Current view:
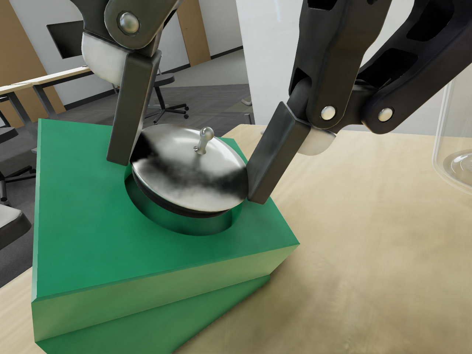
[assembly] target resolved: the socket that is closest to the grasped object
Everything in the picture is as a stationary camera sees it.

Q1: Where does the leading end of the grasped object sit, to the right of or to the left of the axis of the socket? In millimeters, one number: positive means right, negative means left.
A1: -1.4
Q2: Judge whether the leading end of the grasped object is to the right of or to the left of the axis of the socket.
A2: left
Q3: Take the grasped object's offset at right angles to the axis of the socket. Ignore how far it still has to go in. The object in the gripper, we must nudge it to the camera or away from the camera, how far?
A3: Away from the camera, 3.4 mm.
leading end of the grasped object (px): (189, 175)
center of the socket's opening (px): (188, 184)
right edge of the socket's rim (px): (242, 208)
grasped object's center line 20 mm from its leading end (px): (205, 137)
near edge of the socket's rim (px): (168, 229)
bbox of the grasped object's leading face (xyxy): [131, 140, 238, 218]
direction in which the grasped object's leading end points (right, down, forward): [-0.41, 0.70, 0.58]
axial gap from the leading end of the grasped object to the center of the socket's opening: 8.2 mm
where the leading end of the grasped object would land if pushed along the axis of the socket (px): (183, 188)
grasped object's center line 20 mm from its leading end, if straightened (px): (205, 138)
